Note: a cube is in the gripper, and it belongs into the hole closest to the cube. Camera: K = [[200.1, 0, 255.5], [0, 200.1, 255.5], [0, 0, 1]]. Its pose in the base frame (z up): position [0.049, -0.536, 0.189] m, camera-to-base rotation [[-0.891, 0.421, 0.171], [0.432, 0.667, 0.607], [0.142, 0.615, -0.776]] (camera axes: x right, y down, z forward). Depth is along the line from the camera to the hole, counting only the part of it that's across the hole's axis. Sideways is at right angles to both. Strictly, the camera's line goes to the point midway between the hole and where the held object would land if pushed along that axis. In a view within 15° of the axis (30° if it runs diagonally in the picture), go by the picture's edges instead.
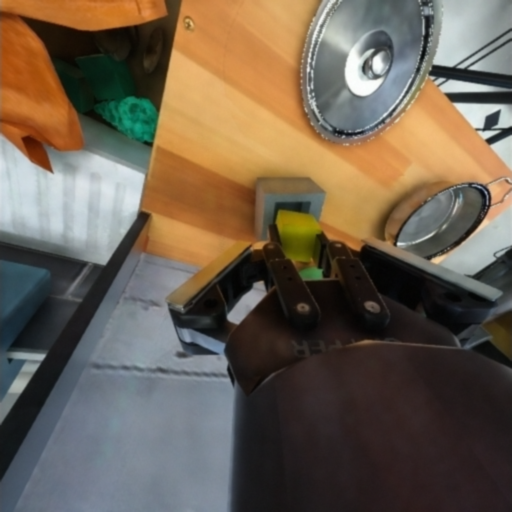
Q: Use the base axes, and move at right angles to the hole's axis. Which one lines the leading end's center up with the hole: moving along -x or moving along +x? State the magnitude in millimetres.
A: -x, 3 mm
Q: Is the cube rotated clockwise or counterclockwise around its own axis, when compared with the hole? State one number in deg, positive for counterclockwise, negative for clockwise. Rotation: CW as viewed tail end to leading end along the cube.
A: -8
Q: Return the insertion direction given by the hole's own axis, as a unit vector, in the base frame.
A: [0.00, 0.00, -1.00]
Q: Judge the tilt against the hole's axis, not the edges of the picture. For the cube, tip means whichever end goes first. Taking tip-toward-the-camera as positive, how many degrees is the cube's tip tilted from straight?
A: -8 degrees
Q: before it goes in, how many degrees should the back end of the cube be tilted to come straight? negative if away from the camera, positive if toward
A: -8°
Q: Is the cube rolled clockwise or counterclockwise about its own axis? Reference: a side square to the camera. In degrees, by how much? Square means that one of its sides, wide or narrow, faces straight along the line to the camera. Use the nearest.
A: Clockwise, 33°
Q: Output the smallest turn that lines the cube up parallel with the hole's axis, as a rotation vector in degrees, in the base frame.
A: [-8, -5, 0]
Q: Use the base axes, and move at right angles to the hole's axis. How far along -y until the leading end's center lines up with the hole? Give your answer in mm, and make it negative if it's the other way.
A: 6
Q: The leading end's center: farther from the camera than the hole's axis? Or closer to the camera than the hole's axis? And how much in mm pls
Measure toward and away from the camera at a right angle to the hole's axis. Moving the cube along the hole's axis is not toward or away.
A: Farther, 6 mm
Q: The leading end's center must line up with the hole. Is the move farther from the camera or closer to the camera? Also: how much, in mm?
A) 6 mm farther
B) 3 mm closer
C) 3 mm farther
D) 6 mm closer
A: D
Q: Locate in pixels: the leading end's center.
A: (291, 227)
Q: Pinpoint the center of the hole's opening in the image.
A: (290, 218)
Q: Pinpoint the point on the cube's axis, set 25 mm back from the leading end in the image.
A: (296, 241)
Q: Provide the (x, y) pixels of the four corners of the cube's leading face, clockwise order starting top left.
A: (278, 208), (312, 214), (302, 244), (271, 239)
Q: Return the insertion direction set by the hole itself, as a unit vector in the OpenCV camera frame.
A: [-0.14, -0.61, 0.78]
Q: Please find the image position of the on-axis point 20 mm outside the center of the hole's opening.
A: (297, 230)
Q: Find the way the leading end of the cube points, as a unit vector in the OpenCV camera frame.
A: [-0.01, -0.55, 0.84]
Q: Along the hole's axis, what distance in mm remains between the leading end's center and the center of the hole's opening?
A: 4 mm
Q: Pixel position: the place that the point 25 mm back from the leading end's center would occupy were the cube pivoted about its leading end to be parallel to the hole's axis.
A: (300, 244)
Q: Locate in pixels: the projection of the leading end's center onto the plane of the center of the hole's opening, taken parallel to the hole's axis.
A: (290, 225)
